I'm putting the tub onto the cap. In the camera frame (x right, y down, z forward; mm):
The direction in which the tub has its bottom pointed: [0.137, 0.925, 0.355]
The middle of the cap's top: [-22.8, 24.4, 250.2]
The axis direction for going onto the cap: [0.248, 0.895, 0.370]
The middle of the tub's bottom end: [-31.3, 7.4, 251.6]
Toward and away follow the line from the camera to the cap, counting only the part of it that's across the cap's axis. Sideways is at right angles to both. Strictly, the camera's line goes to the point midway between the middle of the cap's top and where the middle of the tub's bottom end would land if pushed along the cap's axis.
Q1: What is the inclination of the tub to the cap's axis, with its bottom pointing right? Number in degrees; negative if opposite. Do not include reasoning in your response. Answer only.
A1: -7
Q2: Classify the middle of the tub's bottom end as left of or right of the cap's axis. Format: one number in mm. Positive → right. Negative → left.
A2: -2.6
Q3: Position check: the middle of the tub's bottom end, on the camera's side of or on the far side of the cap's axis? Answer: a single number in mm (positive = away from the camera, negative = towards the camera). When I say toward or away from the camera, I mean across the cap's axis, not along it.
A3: 8.6
